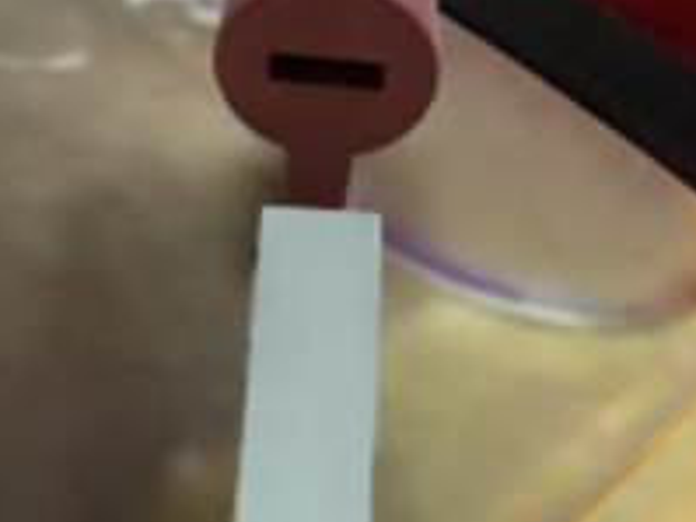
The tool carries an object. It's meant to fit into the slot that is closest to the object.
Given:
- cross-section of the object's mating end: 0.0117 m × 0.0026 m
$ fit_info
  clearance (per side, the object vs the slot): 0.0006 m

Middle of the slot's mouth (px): (326, 71)
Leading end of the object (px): (319, 215)
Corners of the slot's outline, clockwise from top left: (267, 52), (387, 64), (384, 91), (266, 80)
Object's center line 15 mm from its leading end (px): (313, 332)
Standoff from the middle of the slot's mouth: 24.6 mm
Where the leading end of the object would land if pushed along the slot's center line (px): (329, 87)
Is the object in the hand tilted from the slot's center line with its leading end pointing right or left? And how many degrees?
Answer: 1 deg left
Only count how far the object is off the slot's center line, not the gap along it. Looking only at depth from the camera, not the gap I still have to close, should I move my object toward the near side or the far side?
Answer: Toward the near side.
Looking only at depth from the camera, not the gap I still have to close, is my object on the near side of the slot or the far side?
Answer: It's on the far side.
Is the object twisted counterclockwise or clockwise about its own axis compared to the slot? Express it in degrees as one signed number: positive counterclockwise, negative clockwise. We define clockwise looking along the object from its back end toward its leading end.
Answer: 2
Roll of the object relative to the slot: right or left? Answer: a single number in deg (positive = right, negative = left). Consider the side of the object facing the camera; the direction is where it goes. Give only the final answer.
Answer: -2
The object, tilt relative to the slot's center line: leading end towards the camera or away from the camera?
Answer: Towards
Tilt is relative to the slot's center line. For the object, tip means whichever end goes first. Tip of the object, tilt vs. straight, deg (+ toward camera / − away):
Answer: 9°
